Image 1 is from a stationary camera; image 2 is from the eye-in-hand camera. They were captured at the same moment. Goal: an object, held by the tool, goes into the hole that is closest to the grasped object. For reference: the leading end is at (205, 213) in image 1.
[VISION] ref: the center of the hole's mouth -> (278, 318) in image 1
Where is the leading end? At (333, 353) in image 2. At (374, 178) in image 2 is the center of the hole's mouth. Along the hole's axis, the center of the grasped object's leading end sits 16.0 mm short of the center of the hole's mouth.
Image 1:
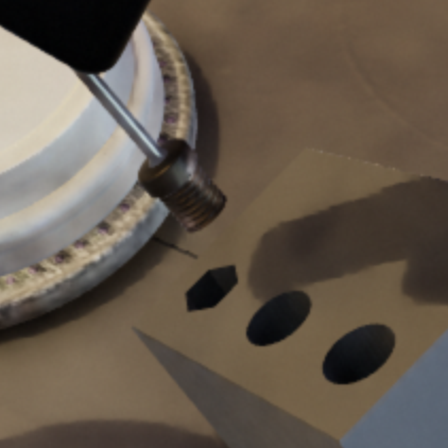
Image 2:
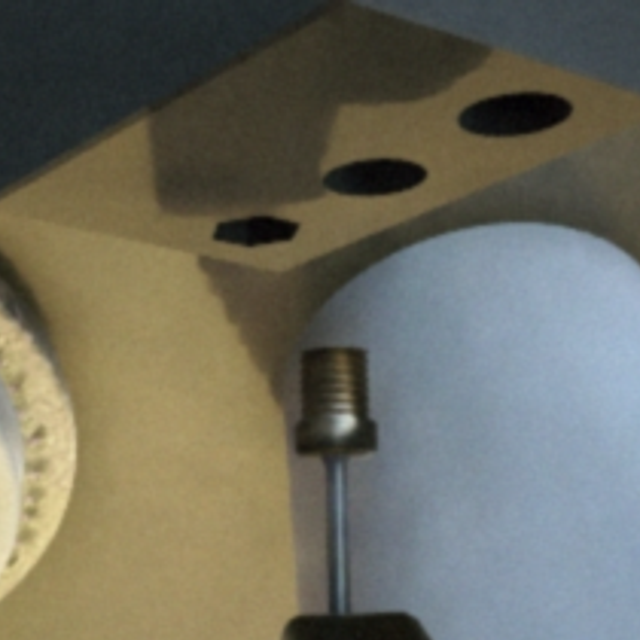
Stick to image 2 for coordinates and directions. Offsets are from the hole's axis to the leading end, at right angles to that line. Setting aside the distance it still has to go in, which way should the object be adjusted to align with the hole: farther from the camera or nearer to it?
Nearer

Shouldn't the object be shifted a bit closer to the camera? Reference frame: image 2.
Yes

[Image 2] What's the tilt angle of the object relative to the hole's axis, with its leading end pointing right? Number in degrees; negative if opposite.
+1

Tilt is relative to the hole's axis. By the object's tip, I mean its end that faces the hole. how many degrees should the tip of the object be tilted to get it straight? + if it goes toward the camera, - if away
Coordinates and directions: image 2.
-6°

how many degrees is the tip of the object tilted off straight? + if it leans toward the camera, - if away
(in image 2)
+6°

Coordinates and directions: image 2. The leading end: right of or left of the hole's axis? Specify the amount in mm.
Left, 4.5 mm

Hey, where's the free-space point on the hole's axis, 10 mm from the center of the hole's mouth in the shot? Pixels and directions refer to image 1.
(239, 264)

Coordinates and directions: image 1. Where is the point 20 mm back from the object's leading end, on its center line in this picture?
(104, 95)

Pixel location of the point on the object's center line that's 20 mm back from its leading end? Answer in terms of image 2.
(338, 569)

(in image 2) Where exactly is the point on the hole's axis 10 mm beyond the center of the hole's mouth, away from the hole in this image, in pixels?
(379, 280)

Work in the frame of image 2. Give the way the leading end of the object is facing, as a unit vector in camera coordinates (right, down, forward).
[0.00, -0.99, 0.13]

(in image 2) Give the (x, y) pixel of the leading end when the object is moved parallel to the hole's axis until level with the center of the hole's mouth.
(326, 190)

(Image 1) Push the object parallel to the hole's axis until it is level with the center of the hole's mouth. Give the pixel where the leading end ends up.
(267, 300)

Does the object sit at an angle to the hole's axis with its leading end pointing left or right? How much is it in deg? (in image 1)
Right, 4 degrees

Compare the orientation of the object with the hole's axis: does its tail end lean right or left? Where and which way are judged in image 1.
Left

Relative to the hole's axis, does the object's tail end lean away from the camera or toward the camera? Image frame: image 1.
Away

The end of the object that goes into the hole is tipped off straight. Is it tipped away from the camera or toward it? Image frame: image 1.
toward
